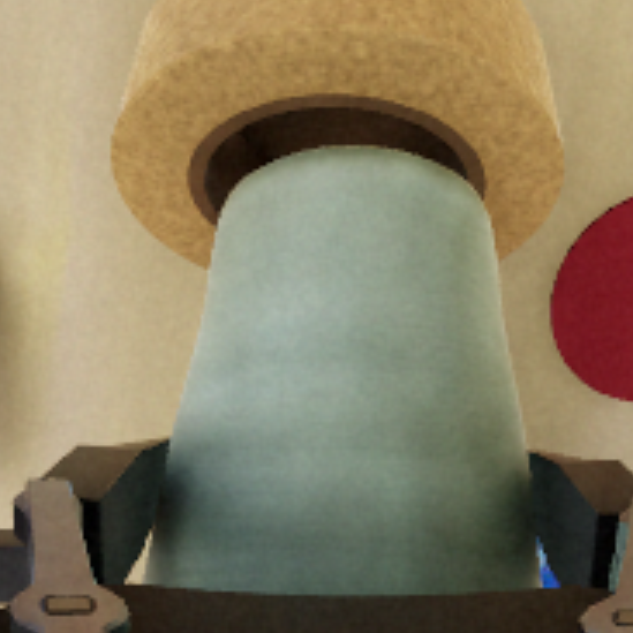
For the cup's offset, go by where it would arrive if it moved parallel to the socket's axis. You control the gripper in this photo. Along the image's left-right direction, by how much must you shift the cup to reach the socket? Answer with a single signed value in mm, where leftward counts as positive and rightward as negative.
+5.0 mm

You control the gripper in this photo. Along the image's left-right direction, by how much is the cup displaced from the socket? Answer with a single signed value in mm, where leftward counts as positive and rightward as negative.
-5.0 mm

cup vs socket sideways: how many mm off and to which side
5.0 mm, right

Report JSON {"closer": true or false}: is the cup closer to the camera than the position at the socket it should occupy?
{"closer": true}
